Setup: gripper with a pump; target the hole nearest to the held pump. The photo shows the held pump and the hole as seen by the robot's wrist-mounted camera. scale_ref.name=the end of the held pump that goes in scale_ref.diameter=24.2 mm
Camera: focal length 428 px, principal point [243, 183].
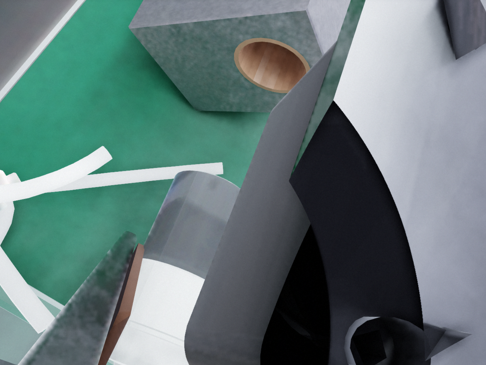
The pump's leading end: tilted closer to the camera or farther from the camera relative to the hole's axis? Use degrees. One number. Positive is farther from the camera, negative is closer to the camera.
4
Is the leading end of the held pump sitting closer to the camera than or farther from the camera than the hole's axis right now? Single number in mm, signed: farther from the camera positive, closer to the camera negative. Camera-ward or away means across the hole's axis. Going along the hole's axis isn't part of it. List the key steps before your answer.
Leading end at [215, 186], hole at [271, 67]
Gap along the axis ≈ 56.5 mm
Pushed straight in, it lands at [272, 43]
Its miss has a component of 22.4 px closer to the camera
Scale that way ≈ 1.77 px/mm
Offset = 22.4 / 1.77 = 12.7 mm
Answer: -12.7
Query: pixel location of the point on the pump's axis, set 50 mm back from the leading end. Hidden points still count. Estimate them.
[146, 356]
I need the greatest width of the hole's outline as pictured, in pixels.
70 px
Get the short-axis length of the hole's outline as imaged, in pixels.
43 px
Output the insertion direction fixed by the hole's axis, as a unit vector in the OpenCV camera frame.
[0.32, -0.88, 0.36]
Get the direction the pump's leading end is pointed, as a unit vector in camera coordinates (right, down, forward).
[0.32, -0.85, 0.42]
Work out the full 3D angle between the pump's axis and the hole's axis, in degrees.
4°
